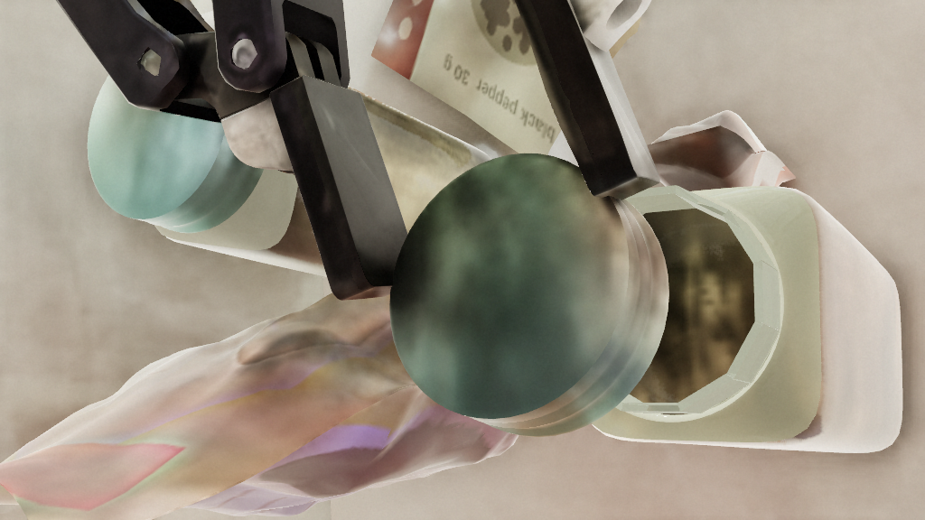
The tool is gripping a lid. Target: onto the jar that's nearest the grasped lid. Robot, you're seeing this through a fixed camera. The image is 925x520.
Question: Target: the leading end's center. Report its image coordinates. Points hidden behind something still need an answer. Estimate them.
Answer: [546, 305]
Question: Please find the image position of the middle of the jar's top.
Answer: [649, 297]
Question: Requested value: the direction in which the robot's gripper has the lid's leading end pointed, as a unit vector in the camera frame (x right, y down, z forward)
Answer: [0.52, 0.30, 0.80]
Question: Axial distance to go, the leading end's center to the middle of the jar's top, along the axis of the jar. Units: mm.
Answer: 6.7 mm
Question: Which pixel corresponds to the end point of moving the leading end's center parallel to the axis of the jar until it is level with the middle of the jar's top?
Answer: [562, 309]
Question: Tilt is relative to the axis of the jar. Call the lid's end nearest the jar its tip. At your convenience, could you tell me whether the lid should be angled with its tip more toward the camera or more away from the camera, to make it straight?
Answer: Away
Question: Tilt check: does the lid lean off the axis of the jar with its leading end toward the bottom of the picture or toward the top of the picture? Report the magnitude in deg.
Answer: Down, 7 deg
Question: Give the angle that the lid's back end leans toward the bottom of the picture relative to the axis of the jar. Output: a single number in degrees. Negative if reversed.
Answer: -7
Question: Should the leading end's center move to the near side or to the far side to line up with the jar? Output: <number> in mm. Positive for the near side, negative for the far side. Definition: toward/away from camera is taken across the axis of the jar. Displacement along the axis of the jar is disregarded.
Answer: +14.6
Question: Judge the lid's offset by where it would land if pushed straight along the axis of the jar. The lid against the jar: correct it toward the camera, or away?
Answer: toward the camera
